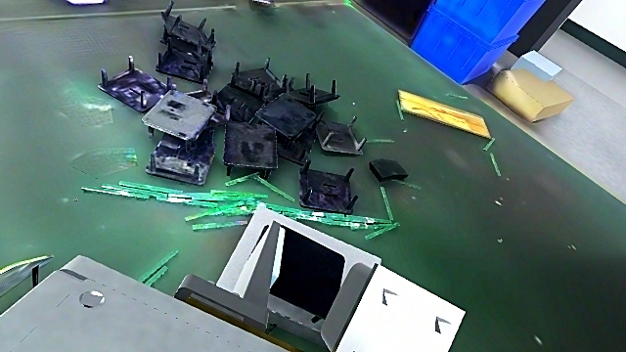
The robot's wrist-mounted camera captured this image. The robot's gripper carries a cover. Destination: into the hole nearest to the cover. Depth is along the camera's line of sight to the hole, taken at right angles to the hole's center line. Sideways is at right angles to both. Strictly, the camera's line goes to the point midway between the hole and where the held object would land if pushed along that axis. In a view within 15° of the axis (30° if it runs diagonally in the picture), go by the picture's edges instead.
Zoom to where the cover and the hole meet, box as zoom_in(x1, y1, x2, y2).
zoom_in(170, 172, 350, 352)
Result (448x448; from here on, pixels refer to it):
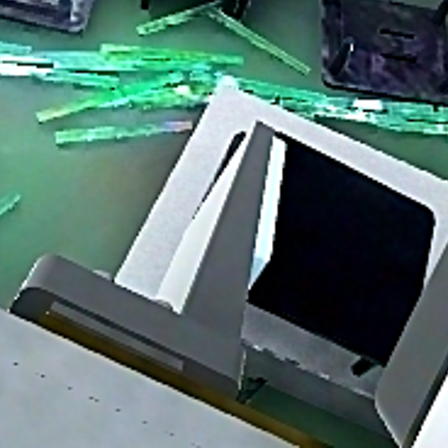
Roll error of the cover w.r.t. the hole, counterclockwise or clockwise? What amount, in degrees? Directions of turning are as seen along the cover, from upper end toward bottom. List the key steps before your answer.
Across its bottom, its midline runs from (223, 237) to (377, 313)
Matched to the hole, that would run from (223, 235) to (377, 315)
So it's rolled about 1° counterclockwise
Answer: Counterclockwise, 1°
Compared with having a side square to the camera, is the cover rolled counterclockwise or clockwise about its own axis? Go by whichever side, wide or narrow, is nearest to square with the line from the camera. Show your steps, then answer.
Across its bottom, its midline runs from (223, 237) to (377, 313)
Square to the camera, that would run from (240, 212) to (364, 341)
So it's rolled about 23° counterclockwise
Answer: Counterclockwise
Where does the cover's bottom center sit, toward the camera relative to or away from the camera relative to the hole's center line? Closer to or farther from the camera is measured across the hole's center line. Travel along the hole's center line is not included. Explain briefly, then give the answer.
Bottom at (301, 275), hole at (295, 225)
Gap along the axis ≈ 8.3 mm
Pushed straight in, it lands at (292, 290)
Its miss has a component of 56.8 px toward the camera
Scale that way ≈ 3.84 px/mm
Offset = 56.8 / 3.84 = 14.8 mm
Answer: Toward
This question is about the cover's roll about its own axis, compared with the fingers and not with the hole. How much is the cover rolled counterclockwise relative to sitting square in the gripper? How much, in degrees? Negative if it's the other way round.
-1
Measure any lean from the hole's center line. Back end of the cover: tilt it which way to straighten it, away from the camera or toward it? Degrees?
Toward the camera, 5°
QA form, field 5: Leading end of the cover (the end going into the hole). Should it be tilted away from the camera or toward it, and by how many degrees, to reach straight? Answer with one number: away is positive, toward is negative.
5°
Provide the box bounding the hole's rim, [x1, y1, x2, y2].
[175, 127, 400, 336]
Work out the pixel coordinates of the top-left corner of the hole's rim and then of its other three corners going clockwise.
(237, 127), (400, 199), (361, 336), (175, 254)
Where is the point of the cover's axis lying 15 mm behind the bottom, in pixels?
(329, 246)
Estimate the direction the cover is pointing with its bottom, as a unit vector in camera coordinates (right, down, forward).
[-0.44, 0.62, 0.65]
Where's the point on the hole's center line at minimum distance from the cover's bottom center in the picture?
(304, 209)
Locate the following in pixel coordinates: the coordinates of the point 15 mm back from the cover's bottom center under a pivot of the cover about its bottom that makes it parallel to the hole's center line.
(320, 246)
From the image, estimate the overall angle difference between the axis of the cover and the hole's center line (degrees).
8°
